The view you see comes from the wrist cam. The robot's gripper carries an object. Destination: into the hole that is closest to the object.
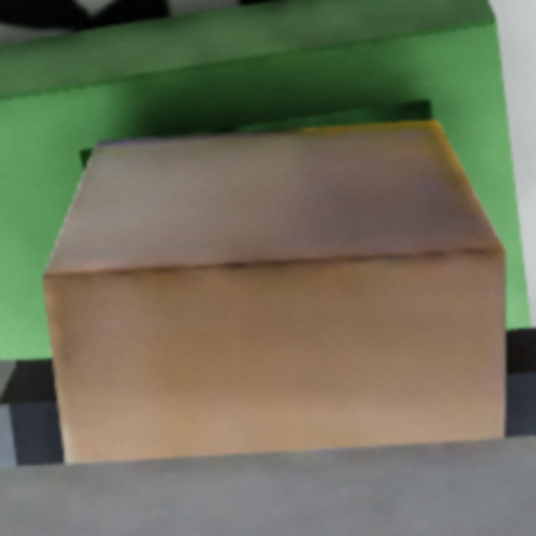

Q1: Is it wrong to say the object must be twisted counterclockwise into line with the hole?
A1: No

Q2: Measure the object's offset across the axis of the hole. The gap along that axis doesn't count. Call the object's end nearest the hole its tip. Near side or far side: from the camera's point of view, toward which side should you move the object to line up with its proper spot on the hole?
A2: Far side

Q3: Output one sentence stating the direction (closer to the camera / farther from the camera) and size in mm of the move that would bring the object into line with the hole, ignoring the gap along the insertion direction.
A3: Move it 2.6 mm farther from the camera.

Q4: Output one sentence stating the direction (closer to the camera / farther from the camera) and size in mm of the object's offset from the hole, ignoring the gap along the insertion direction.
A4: The object is 2.6 mm closer to the camera.

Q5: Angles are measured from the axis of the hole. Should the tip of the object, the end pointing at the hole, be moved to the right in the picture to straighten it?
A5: Yes

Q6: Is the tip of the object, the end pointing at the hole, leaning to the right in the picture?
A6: No

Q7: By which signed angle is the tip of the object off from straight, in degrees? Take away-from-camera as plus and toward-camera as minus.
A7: +4°

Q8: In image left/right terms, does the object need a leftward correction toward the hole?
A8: No
